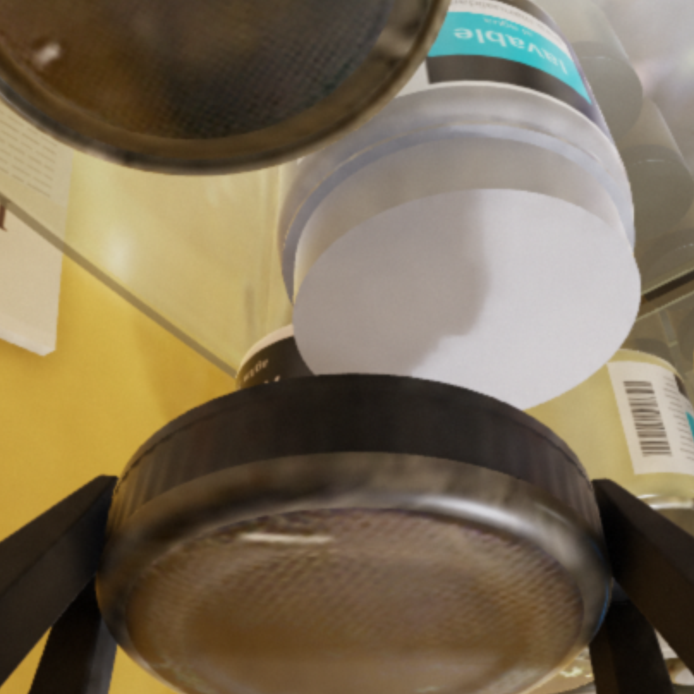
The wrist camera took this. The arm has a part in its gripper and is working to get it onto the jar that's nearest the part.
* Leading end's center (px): [353, 551]
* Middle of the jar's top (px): [469, 323]
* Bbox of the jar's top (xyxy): [292, 189, 640, 421]
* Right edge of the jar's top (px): [640, 306]
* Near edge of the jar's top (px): [468, 188]
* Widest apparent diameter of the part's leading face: 485 px
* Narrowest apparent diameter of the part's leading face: 289 px
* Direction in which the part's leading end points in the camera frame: [-0.01, -0.54, 0.84]
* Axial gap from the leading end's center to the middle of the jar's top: 42 mm
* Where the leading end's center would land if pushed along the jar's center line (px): [349, 324]
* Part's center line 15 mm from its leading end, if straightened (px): [355, 651]
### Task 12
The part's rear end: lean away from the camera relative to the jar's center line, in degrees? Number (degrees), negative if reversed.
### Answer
-11
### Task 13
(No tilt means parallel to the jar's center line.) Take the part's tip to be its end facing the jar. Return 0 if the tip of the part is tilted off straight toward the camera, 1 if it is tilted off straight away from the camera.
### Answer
1
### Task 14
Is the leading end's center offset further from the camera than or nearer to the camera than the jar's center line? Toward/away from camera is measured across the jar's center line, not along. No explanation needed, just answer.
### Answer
Nearer
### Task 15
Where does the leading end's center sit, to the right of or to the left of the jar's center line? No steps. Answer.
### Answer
Left
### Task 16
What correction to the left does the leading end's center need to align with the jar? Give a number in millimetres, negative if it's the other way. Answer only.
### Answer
-21
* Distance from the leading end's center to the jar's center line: 21 mm
